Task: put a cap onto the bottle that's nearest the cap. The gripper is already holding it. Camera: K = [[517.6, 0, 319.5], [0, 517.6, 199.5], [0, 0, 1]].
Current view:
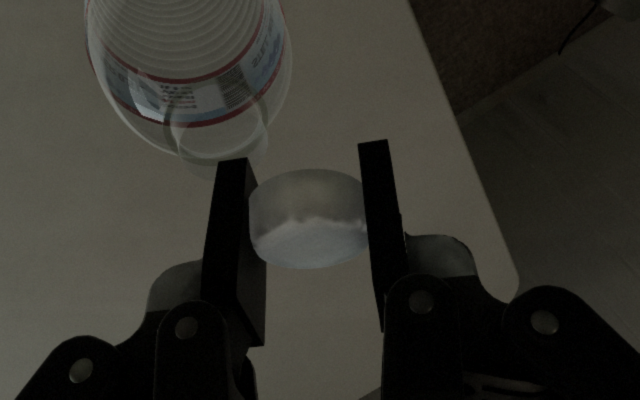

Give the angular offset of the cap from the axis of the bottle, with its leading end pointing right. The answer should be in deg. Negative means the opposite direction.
16.7
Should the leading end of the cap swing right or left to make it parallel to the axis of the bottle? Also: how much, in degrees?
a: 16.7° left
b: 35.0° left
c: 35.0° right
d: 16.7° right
a
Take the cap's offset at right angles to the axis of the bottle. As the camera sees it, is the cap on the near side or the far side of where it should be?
the far side
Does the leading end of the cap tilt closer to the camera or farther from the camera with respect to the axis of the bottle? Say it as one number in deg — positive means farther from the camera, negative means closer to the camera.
-13.1
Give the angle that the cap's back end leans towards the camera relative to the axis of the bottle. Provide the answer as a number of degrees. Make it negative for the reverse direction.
-13.1
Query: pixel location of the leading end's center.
(308, 201)
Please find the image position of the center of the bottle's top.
(224, 146)
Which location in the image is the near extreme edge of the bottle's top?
(208, 111)
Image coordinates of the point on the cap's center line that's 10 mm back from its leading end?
(311, 240)
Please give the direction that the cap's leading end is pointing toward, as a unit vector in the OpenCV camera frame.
[-0.07, -0.86, 0.51]
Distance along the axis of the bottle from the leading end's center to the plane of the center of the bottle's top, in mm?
21.2 mm
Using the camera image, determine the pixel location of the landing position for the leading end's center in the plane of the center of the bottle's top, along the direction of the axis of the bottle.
(284, 149)
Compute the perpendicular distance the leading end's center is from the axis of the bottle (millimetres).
16.0 mm
